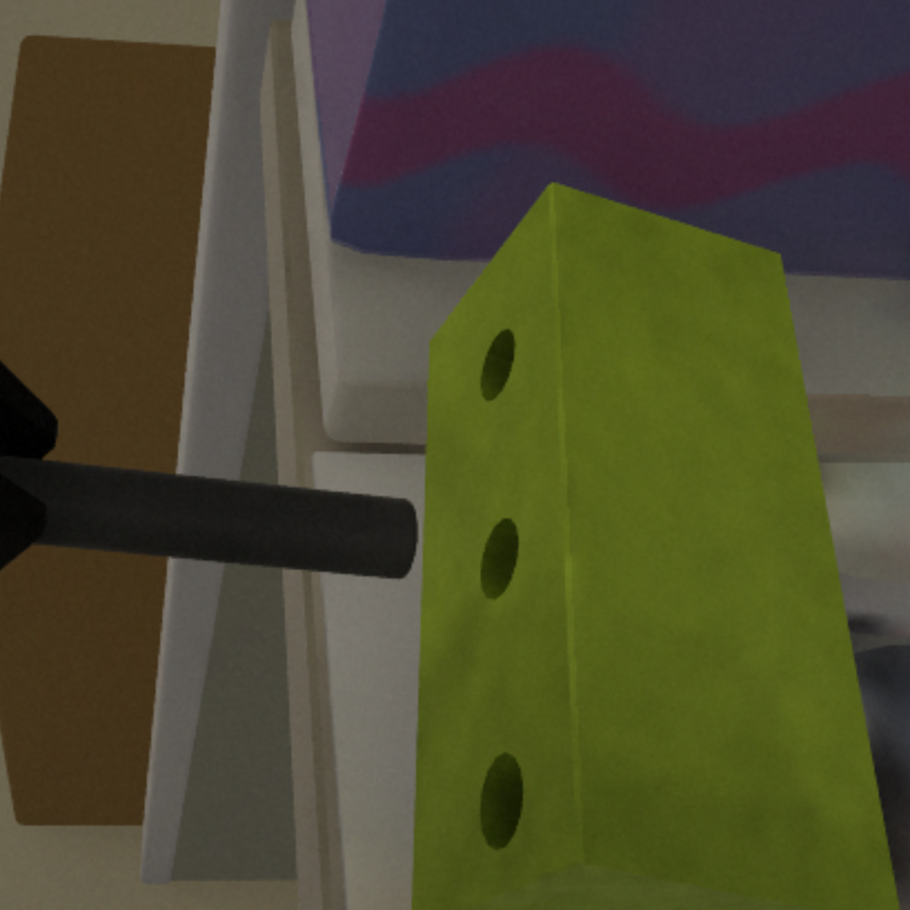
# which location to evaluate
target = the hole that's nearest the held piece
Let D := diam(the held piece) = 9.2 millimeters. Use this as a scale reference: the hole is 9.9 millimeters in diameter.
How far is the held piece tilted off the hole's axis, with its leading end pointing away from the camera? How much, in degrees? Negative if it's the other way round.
-3
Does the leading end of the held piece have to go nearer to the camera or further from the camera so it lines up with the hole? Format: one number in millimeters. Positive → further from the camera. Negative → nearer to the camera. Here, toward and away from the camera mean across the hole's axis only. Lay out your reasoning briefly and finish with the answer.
Leading end at [407, 539], hole at [499, 558]
Gap along the axis ≈ 13.2 mm
Pushed straight in, it lands at [514, 565]
Its miss has a component of 16.2 px nearer to the camera
Scale that way ≈ 3.63 px/mm
Offset = 16.2 / 3.63 = 4.5 mm
Answer: 4.5
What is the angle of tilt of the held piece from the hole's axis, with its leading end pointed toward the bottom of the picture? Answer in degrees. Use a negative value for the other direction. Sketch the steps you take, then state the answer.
Leading end at [407, 539]
30 mm back along its center line: [142, 512]
If it were straight, that would be at [150, 476]
The difference has a component of 37.2 px toward the bottom of the picture
At about 9.3 px/mm, that's 37.2 / 9.3 = 4.0 mm
Its rear end leans asin(4.0 / 30) = 8° that way, so its leading end points toward the top of the picture
Answer: -8
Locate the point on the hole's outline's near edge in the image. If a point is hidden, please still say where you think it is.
[516, 562]
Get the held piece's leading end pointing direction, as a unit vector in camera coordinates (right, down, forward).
[0.98, 0.12, 0.16]
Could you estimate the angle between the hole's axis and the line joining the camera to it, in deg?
66°
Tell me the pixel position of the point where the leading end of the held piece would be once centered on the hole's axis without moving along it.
[395, 533]
